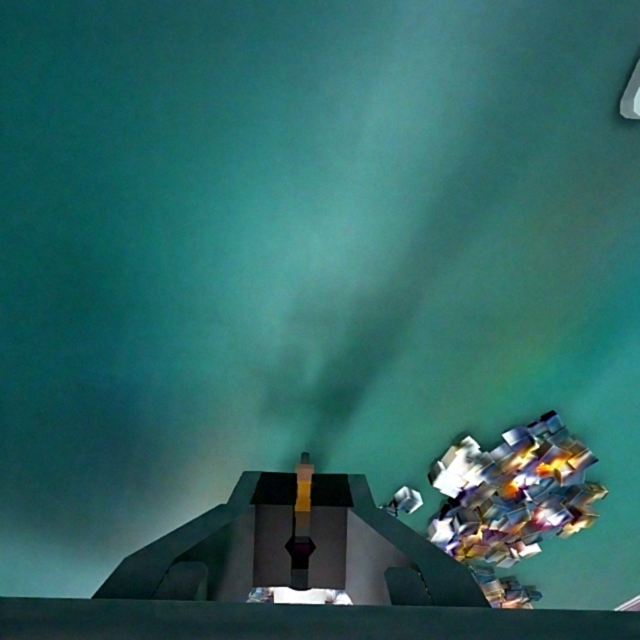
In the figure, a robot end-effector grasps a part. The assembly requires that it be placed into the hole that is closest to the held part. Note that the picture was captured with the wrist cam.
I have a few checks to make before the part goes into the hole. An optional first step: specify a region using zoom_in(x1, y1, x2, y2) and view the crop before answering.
zoom_in(210, 420, 380, 590)
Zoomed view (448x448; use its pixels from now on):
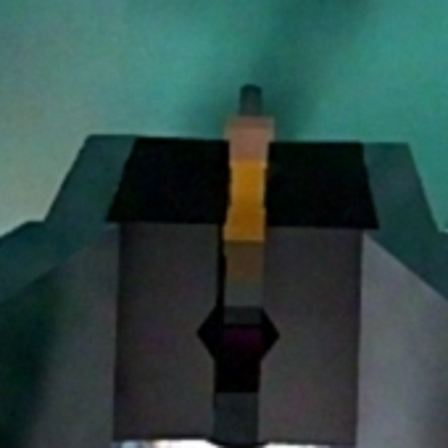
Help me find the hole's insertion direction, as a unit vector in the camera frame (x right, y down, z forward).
[-0.06, 0.90, 0.43]
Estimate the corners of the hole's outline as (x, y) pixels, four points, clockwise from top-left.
[215, 328], [272, 329], [272, 387], [212, 386]
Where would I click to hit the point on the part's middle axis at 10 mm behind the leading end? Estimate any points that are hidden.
[247, 195]
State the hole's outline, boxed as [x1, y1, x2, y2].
[212, 328, 272, 387]
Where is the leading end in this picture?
[244, 289]
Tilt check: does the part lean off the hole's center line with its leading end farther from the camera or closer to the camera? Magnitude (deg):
22 degrees closer
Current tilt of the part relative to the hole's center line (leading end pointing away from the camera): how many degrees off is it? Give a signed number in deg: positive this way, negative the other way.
-22
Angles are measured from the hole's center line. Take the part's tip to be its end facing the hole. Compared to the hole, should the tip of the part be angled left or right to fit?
Left.
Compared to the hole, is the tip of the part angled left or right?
Right.
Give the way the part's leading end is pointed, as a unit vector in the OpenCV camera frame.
[-0.03, 1.00, 0.06]
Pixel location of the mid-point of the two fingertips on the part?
[248, 199]
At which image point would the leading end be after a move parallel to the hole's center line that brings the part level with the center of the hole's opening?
[240, 354]
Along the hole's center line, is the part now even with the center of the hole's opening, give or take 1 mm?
no
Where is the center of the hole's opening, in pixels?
[243, 357]
